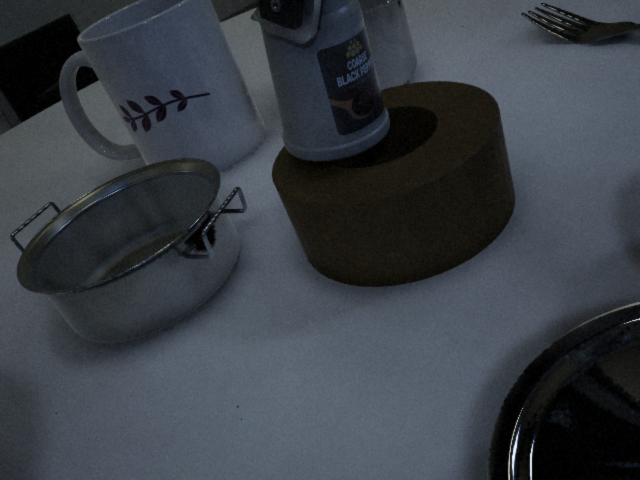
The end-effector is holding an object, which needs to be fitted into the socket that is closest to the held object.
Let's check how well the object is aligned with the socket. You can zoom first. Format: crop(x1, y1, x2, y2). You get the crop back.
crop(130, 0, 490, 360)
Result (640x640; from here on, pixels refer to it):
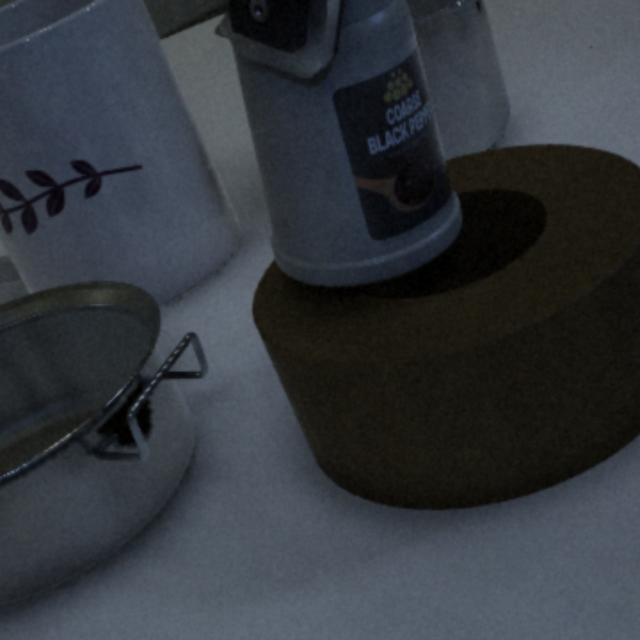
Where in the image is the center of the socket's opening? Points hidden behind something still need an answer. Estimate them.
(443, 240)
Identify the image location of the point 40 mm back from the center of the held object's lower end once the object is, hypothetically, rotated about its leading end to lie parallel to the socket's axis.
(310, 78)
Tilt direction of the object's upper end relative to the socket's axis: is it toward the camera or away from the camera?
toward
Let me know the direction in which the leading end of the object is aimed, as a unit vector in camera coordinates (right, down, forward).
[0.21, 0.78, 0.59]
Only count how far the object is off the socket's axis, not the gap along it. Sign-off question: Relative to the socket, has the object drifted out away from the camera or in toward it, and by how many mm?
Out away from the camera, 3.6 mm
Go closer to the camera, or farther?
Closer.
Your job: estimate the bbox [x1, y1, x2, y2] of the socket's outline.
[345, 189, 547, 298]
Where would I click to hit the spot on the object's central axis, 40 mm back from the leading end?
(332, 74)
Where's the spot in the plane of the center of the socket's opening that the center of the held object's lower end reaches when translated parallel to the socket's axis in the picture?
(375, 258)
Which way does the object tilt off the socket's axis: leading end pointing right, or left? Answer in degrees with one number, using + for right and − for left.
-7
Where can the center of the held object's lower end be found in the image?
(368, 239)
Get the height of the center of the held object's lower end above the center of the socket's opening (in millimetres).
5.2 mm
